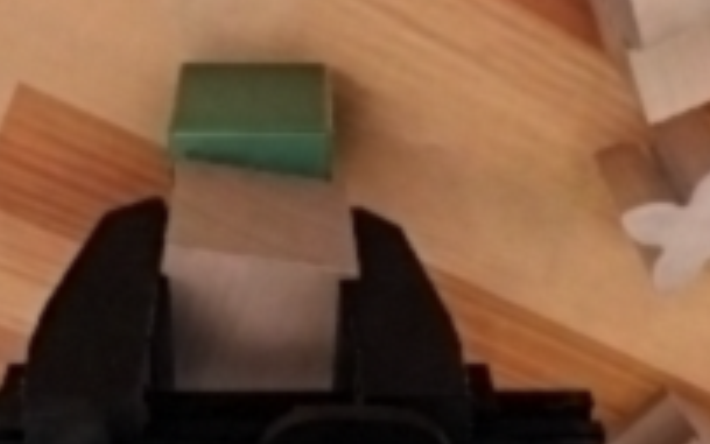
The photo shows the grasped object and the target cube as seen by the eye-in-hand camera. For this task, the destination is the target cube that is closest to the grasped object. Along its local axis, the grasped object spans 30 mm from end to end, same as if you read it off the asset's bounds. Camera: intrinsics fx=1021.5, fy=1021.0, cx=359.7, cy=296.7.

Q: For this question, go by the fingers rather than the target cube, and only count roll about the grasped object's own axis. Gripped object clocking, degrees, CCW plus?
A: -8°
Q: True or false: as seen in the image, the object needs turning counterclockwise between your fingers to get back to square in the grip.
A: True
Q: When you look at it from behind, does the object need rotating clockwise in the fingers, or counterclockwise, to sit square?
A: counterclockwise
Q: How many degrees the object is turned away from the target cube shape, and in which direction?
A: 10° clockwise
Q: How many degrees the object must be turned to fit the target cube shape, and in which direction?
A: 10° counterclockwise
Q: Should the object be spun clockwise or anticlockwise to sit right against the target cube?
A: anticlockwise
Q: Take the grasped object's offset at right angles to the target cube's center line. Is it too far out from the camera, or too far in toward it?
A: Too far out from the camera, 6.2 mm.
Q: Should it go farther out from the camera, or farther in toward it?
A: Farther in toward the camera, 6.2 mm.
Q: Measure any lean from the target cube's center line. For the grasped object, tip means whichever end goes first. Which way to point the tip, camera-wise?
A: Toward the camera.
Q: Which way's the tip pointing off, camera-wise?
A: Away from the camera.
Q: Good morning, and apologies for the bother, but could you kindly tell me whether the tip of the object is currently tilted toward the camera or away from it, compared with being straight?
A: Away
